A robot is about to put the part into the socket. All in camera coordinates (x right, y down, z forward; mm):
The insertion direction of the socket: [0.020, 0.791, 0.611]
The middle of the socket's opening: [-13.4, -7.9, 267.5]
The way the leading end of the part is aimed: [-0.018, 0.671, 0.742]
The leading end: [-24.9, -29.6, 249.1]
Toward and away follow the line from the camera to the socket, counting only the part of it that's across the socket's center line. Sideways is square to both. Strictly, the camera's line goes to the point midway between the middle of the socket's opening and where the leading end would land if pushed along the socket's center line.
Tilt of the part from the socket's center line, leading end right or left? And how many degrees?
Left, 1°

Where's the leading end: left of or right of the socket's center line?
Left

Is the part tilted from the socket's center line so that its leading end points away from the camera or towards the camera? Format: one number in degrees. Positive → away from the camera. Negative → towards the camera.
10
